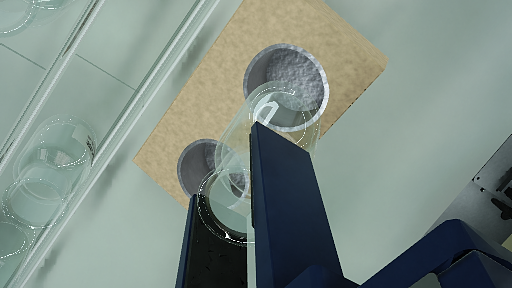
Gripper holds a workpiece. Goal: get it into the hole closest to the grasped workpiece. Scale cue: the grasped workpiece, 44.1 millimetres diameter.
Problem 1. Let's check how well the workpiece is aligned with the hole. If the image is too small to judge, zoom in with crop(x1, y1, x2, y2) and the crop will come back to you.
crop(100, 0, 360, 260)
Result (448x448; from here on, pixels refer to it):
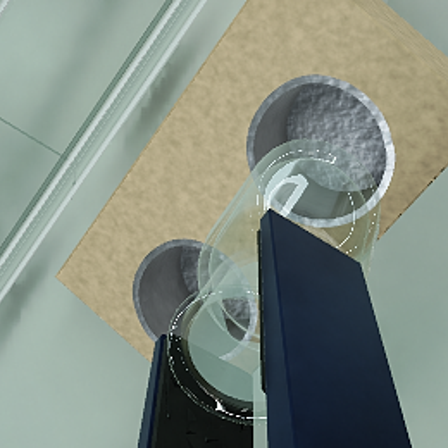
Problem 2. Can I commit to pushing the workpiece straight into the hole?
No. Swing the workpiece's rear end 6 degrees to the left and 7 degrees toward the top of the picture, pivoting on its leading end. Move the workpiece 2 mm to the left and 13 mm toward the top of the picture. Then guide it straight in.
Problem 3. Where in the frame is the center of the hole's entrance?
(317, 153)
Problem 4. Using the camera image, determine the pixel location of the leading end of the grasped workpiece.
(312, 203)
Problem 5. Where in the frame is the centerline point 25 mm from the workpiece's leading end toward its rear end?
(297, 236)
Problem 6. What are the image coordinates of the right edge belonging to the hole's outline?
(386, 157)
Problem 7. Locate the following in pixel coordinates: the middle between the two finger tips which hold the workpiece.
(254, 307)
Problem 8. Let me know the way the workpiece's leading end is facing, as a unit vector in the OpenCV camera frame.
[0.22, -0.43, 0.88]
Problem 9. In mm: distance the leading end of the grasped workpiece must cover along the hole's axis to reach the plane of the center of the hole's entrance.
14 mm
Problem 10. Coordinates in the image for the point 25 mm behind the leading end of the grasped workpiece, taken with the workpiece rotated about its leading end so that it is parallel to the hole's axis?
(289, 226)
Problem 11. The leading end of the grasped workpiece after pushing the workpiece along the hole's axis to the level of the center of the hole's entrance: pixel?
(323, 193)
